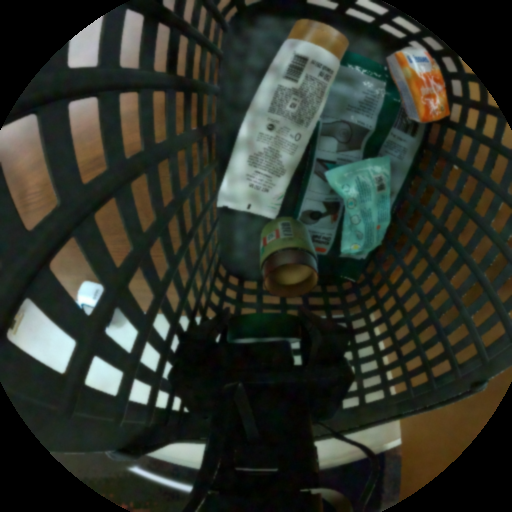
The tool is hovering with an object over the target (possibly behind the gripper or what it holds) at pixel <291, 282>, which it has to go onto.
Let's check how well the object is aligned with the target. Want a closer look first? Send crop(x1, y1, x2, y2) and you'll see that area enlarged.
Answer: crop(140, 210, 350, 420)
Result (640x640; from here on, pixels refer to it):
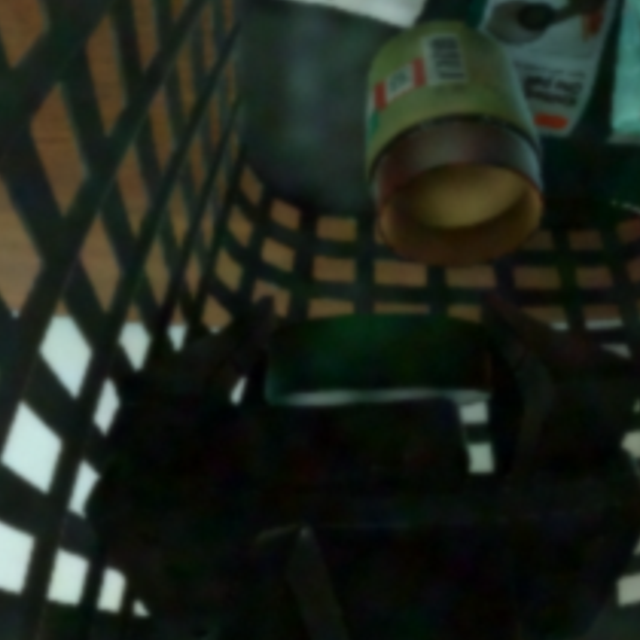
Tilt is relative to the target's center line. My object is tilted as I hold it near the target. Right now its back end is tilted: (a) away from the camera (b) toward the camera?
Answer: a
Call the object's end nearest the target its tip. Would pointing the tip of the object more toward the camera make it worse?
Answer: Yes
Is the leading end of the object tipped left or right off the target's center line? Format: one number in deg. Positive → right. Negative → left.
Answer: 1
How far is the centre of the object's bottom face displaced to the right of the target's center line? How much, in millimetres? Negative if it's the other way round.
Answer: -29.9
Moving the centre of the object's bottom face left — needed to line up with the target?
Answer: No
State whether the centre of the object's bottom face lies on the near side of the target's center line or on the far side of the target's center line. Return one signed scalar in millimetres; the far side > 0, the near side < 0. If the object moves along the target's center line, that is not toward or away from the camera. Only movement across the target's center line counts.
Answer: 1.2
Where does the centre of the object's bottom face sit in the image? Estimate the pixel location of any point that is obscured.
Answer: (378, 340)
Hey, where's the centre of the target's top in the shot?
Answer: (461, 220)
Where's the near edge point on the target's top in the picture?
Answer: (462, 160)
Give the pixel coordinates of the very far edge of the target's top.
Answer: (461, 268)
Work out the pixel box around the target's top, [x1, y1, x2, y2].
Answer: [375, 160, 545, 268]
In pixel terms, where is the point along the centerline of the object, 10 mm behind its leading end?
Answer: (378, 372)
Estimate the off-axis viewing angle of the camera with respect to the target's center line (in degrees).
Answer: 52
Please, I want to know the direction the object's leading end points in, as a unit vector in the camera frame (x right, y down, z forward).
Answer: [-0.01, -0.85, 0.53]
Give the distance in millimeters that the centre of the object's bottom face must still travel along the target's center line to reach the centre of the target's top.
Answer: 43.3 mm
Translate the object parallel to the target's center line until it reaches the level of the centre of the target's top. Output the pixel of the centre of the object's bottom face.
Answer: (376, 229)
